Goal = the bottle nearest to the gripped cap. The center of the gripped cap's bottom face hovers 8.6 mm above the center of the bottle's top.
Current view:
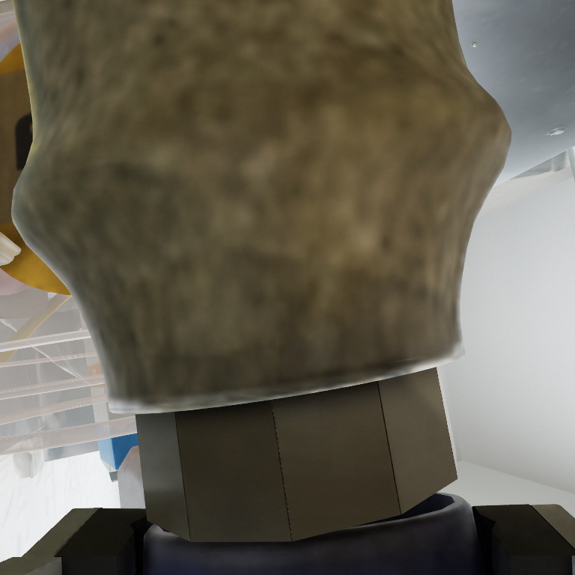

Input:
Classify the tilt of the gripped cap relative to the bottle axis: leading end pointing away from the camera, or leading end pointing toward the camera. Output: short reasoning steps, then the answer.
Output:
Leading end at [306, 508]
10 mm back along its center line: [312, 571]
If it were straight, that would be at [315, 565]
The difference has a component of 6.5 px toward the camera
At about 2.82 px/mm, that's 6.5 / 2.82 = 2.3 mm
Its tail end leans asin(2.3 / 10) = 13° that way, so its leading end points away from the camera
So: Away
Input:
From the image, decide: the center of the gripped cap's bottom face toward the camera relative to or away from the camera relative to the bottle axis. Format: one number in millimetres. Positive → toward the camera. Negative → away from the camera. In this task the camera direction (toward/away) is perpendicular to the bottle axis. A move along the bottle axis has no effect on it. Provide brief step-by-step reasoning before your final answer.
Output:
Leading end at [306, 508], bottle at [303, 472]
Gap along the axis ≈ 8.6 mm
Pushed straight on, it lands at [299, 460]
Its miss has a component of 12.5 px away from the camera
Scale that way ≈ 1.56 px/mm
Offset = 12.5 / 1.56 = 8.0 mm
So: -8.0
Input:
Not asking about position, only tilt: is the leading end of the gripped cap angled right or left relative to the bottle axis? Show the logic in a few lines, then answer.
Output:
Leading end at [306, 508]
10 mm back along its center line: [312, 571]
If it were straight, that would be at [315, 565]
The difference has a component of 3.8 px left
At about 5.59 px/mm, that's 3.8 / 5.59 = 0.7 mm
Its tail end leans asin(0.7 / 10) = 4° that way, so its leading end points right
So: Right
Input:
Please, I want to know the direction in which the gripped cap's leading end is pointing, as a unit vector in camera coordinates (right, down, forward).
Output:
[-0.08, -0.93, 0.35]
